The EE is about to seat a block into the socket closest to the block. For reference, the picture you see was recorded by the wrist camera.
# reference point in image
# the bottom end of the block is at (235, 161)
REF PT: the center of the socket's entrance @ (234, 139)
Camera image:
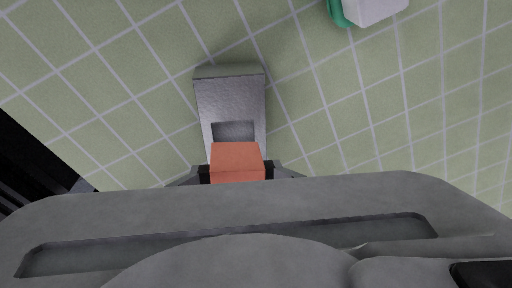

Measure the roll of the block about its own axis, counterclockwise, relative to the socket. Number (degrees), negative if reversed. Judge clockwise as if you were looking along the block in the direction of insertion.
-4

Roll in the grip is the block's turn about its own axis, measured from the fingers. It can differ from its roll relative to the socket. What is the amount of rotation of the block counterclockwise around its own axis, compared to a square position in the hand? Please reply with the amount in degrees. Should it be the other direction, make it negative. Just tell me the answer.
-2

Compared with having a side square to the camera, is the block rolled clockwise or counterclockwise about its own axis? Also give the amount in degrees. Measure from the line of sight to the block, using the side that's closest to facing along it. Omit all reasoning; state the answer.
Clockwise, 1°

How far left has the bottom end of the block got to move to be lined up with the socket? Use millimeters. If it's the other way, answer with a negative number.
-0.3

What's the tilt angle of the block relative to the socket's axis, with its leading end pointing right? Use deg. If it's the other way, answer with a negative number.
1

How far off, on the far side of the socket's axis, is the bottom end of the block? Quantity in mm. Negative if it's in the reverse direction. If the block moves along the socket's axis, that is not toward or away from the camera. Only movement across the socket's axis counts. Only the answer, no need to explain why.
-2.0

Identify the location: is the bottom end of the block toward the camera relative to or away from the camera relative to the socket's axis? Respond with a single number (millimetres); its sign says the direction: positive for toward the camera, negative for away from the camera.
2.0

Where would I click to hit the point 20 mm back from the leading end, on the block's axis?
(236, 177)

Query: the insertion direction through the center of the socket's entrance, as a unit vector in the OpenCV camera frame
[-0.11, -0.54, 0.84]

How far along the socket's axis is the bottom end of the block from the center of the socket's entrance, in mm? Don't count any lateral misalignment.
35.2 mm

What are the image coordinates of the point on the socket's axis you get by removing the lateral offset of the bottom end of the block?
(235, 163)

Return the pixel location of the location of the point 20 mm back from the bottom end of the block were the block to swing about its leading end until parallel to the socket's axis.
(236, 178)

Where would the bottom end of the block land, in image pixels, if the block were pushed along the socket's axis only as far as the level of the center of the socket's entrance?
(233, 137)
